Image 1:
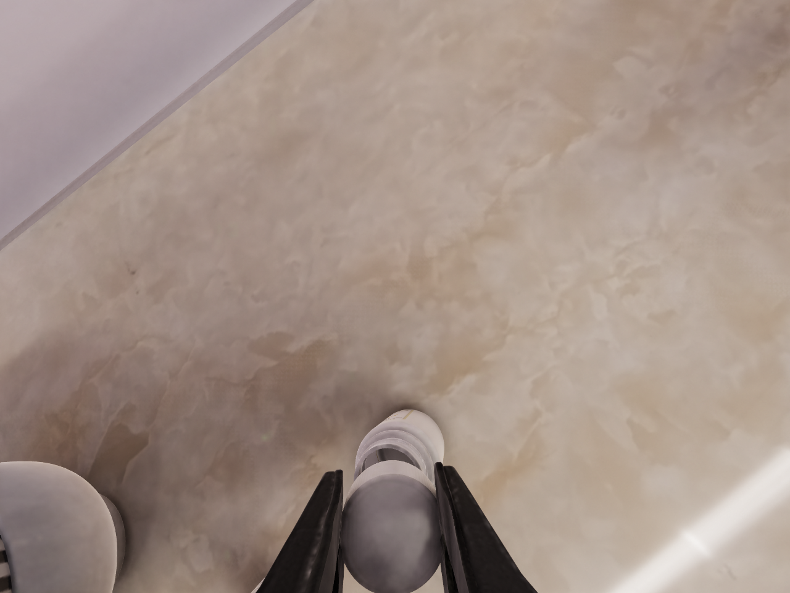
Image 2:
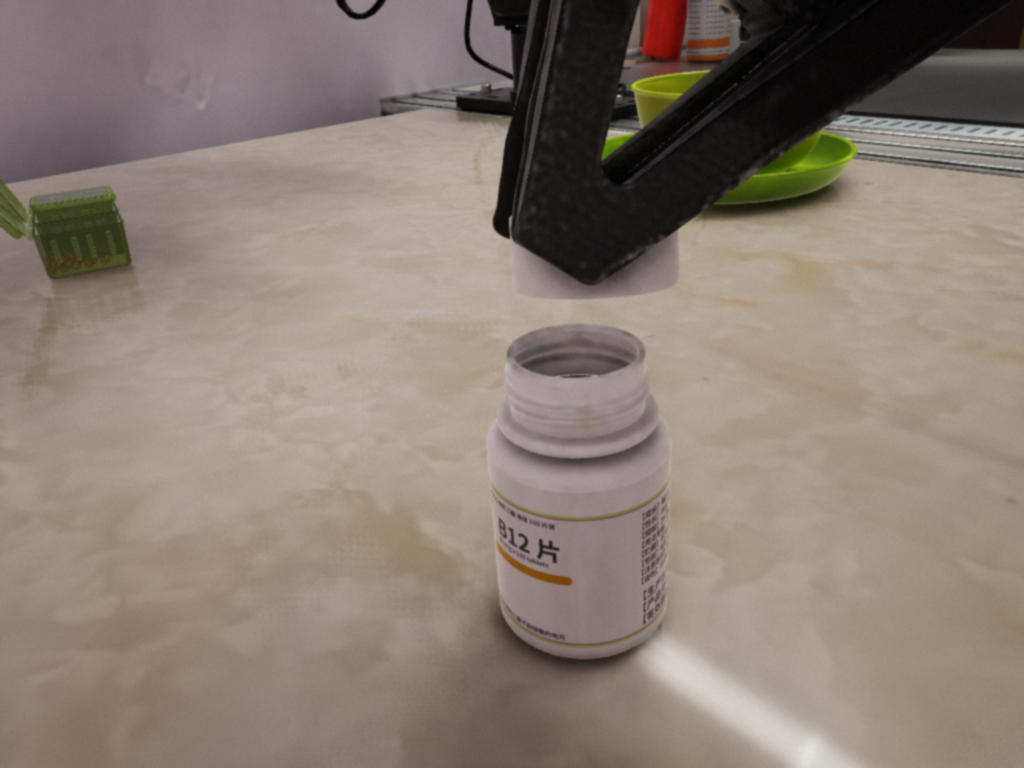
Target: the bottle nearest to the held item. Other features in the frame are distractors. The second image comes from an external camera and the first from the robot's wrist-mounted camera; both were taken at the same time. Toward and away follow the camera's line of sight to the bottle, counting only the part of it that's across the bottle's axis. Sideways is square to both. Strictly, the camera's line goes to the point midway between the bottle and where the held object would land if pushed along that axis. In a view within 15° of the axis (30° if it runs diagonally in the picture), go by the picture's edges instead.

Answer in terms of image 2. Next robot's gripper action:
Tilt the held item's back end 11° to the near side, pivoting on its leading end. Shift the held item 3.7 mm left and 4.0 mm to the near side. Then guide it straight on.
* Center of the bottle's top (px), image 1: [388, 483]
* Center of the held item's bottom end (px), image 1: [392, 511]
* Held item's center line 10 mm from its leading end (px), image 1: [392, 528]
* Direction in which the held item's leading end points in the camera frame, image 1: [-0.01, 0.21, 0.98]
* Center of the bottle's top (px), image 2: [575, 349]
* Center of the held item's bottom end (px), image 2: [595, 284]
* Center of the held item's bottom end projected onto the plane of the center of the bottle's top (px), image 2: [596, 339]
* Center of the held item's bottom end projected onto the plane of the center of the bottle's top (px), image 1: [398, 498]
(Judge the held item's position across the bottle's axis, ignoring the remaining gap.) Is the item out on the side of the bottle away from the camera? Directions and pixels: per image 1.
Yes
